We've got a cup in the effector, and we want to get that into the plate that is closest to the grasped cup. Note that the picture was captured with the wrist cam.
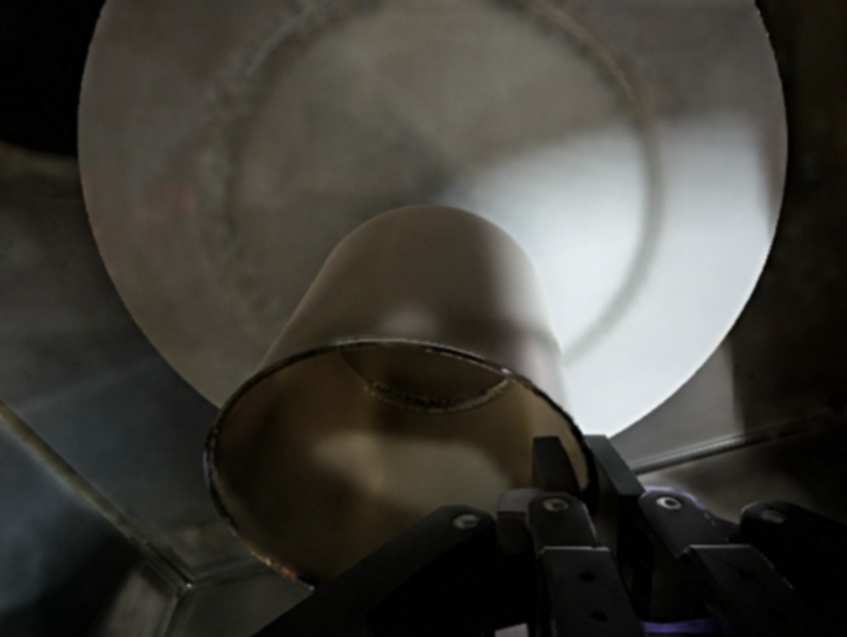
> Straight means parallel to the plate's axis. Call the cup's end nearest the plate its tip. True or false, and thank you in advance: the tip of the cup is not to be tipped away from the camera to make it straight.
False
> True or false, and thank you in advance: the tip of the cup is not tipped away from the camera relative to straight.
True
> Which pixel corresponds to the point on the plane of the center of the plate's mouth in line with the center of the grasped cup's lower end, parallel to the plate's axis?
(433,307)
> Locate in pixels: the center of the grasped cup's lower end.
(433,312)
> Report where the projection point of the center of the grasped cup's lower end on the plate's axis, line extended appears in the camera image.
(429,256)
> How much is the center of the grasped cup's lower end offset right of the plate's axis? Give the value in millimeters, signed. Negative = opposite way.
2.0
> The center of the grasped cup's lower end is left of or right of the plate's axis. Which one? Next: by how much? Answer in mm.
right, 2.0 mm
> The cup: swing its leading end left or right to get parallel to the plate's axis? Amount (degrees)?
left, 1°
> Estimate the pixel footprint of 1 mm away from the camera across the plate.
2.7
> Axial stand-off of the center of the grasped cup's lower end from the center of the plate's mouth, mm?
3.5 mm
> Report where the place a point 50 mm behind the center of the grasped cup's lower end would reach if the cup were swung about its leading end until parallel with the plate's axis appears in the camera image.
(429,405)
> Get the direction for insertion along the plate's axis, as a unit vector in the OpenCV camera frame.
[-0.01, -0.57, 0.82]
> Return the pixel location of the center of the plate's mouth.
(429,251)
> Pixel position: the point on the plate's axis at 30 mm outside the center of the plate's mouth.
(427,297)
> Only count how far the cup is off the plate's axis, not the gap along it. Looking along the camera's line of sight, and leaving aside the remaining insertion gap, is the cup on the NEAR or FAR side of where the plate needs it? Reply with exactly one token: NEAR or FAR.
FAR
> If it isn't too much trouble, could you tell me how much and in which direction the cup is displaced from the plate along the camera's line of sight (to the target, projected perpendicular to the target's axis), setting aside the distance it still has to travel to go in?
21.3 mm away from the camera
